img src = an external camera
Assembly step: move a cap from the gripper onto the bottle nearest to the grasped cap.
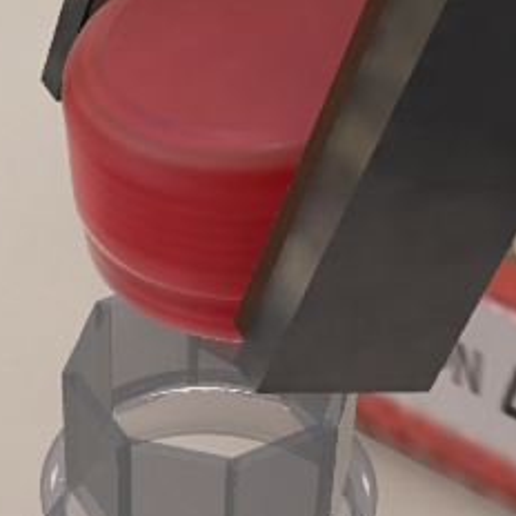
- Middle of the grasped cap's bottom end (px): [271, 216]
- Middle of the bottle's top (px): [213, 362]
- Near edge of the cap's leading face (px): [268, 346]
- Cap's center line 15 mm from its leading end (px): [259, 71]
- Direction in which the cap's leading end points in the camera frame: [0.09, 0.72, 0.69]
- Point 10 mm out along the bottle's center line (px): [216, 276]
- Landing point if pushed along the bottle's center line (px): [263, 348]
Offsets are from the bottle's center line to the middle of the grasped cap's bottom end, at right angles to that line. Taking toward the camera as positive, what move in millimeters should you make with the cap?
2.2 mm
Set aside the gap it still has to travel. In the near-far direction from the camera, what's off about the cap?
It's too far from the camera.
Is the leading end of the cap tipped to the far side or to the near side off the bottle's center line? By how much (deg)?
Far side, 2°
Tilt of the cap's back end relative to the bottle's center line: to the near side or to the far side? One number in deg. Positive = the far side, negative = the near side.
-2
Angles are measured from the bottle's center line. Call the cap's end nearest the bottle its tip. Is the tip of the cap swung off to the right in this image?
Yes.
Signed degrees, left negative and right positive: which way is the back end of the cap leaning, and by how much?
-6°
